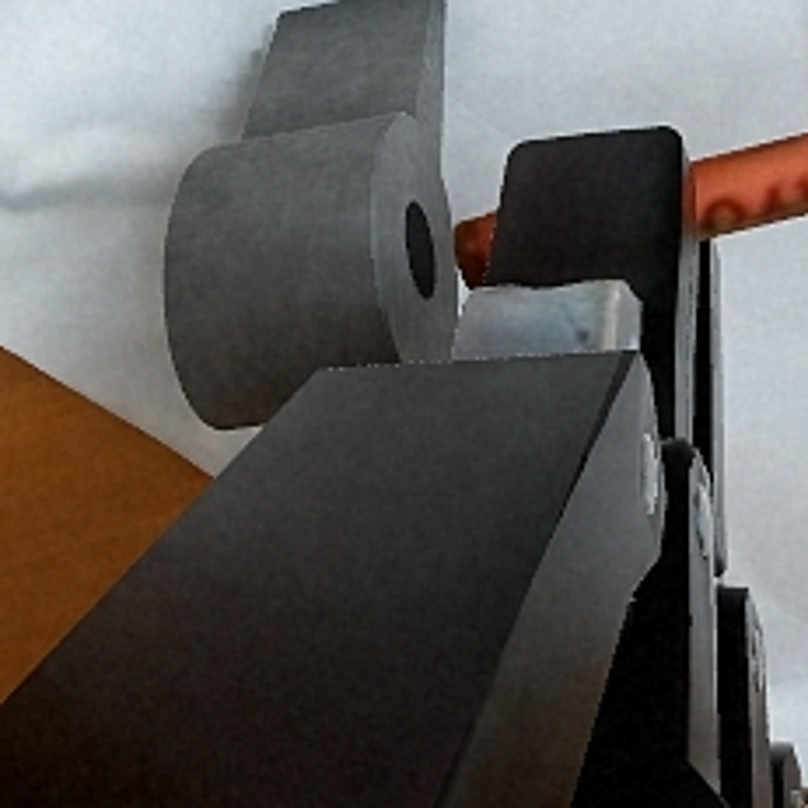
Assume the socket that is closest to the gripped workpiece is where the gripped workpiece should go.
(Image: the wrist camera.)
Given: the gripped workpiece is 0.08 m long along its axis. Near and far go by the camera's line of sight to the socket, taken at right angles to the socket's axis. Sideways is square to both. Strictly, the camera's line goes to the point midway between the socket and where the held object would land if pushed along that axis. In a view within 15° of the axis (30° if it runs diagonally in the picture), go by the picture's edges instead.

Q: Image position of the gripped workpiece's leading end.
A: (463, 258)

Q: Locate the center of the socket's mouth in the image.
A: (420, 249)

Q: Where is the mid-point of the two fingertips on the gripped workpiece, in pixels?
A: (616, 200)

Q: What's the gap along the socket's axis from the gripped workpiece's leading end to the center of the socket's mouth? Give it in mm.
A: 6 mm

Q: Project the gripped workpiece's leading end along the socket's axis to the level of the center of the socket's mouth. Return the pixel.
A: (413, 266)

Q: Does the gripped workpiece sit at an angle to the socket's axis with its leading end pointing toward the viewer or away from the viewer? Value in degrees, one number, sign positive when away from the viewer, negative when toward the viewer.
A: -1.3

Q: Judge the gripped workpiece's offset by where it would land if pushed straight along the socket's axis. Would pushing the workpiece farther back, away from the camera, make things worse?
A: No

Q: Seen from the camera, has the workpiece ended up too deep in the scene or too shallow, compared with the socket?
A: Too shallow

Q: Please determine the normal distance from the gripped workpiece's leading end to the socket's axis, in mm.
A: 4
